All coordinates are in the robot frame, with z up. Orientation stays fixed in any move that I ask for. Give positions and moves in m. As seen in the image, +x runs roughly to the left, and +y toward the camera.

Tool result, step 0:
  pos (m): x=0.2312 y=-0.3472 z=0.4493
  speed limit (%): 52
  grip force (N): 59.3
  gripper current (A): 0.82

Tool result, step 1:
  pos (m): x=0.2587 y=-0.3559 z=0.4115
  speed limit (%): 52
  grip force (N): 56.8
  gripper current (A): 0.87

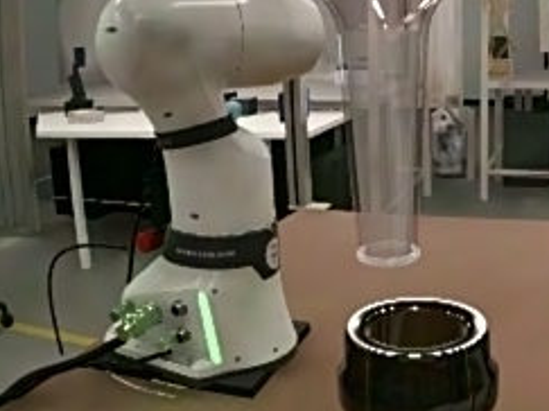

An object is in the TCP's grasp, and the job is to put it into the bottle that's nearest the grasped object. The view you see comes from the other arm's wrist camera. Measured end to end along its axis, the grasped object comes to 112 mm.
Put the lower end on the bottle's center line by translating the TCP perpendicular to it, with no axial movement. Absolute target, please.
x=0.2538 y=-0.3565 z=0.4115

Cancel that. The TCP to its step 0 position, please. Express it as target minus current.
x=-0.0275 y=0.0087 z=0.0378

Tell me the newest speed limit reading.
52%

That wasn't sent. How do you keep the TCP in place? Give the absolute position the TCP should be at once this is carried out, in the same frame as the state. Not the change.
x=0.2587 y=-0.3559 z=0.4115
